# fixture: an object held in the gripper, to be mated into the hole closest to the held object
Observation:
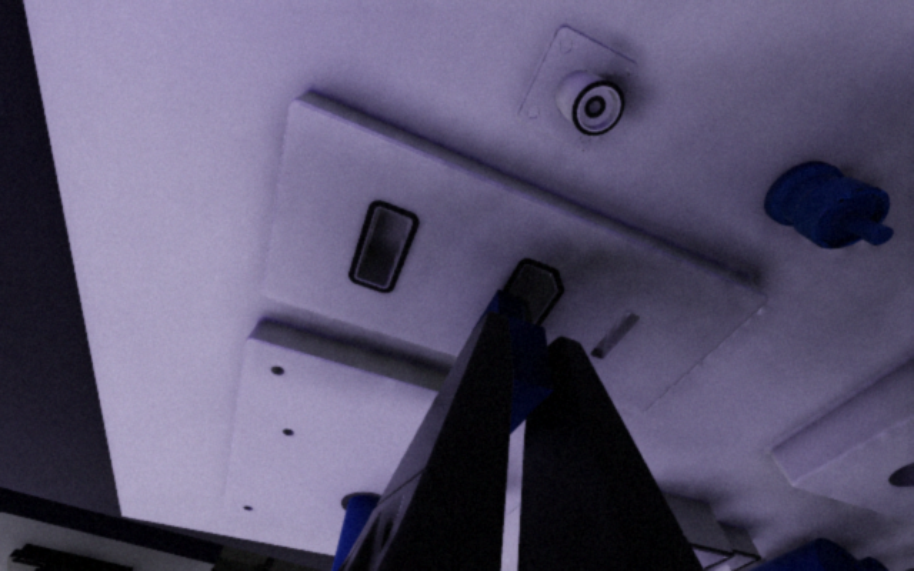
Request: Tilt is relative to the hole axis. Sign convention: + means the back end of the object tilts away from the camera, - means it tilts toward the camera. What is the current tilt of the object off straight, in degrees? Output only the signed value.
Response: +6

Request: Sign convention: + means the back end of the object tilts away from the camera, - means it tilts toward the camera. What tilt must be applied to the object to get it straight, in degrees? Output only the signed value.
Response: -6

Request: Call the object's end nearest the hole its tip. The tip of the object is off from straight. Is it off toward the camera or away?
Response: toward

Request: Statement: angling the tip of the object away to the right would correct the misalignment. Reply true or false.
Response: false

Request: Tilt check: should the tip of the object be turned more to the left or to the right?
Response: left

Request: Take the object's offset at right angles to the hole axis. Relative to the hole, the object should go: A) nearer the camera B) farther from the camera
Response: A

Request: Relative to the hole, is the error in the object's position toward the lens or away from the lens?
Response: Away from the lens

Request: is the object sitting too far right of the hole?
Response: no

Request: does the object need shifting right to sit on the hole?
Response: yes
